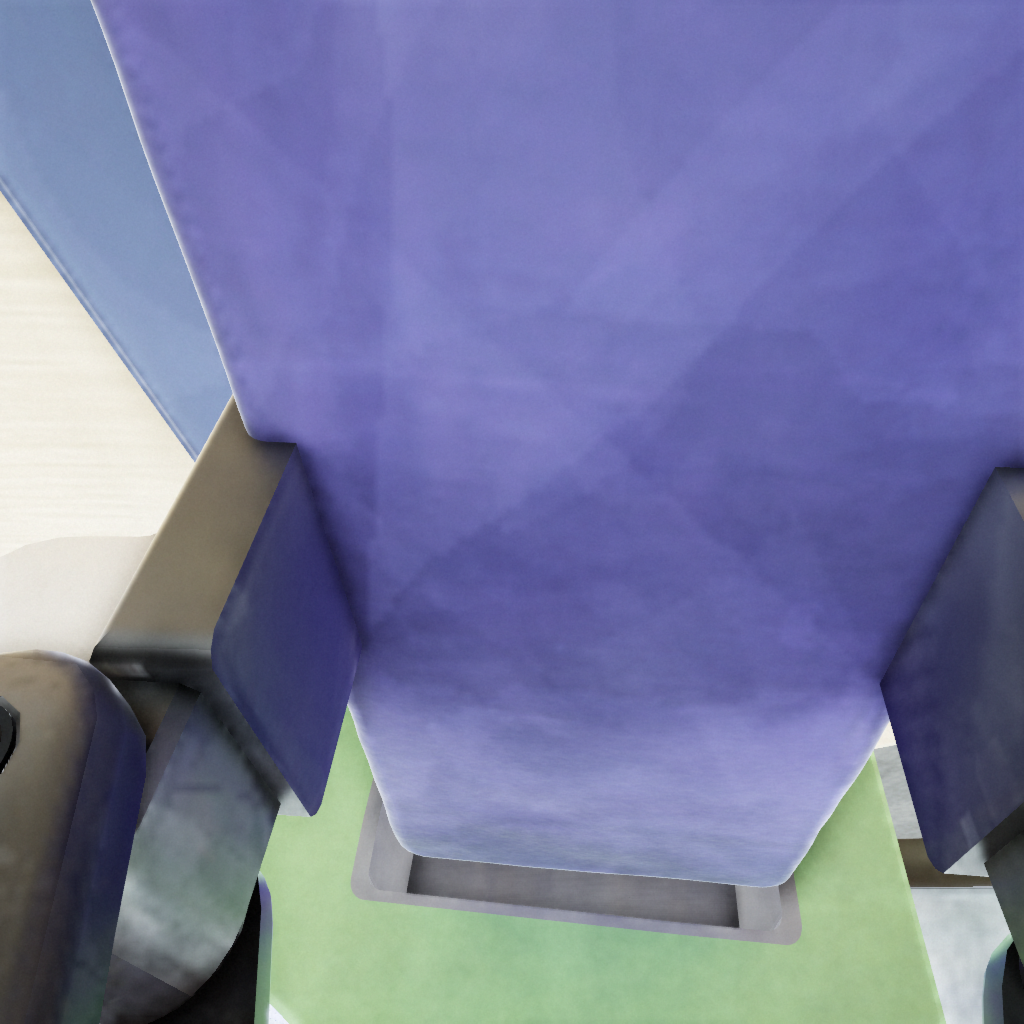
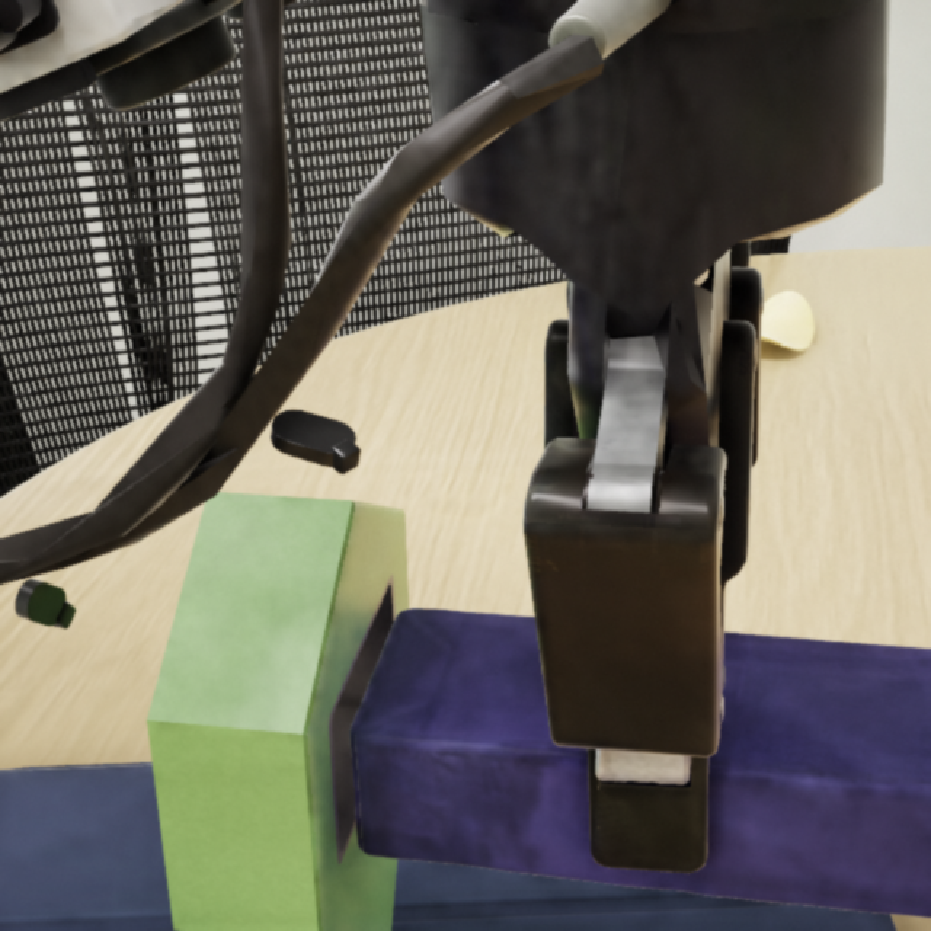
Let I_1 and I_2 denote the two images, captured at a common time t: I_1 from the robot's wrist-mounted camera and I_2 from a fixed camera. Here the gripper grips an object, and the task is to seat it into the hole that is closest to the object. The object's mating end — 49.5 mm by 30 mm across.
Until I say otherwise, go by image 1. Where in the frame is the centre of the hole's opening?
(572, 783)
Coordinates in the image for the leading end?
(589, 767)
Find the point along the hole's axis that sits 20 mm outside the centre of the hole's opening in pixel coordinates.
(574, 708)
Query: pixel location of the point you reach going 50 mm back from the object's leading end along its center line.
(609, 513)
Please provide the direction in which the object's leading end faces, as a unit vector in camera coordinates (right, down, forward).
[0.04, 0.72, 0.70]
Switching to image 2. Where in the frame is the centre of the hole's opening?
(367, 711)
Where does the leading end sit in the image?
(374, 724)
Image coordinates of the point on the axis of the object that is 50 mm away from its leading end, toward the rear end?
(615, 747)
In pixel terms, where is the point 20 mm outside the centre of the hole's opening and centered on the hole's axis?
(461, 719)
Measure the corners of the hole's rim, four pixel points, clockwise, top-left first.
(391, 577), (397, 705), (340, 857), (331, 718)
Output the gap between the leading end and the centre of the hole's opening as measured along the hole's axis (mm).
2.1 mm
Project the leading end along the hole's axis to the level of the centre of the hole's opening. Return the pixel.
(365, 723)
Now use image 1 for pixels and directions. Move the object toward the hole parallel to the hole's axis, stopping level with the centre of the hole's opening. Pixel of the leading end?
(589, 774)
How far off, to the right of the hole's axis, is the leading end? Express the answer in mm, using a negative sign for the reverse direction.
+2.3
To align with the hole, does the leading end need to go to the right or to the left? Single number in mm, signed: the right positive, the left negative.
-2.3
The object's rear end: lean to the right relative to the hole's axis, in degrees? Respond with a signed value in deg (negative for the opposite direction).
+1
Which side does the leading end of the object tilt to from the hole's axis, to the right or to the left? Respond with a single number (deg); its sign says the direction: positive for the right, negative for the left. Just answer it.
-1
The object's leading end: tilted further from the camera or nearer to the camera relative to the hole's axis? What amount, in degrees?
0°
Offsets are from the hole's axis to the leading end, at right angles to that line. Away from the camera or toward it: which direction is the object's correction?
Toward the camera.
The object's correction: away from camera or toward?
Toward the camera.
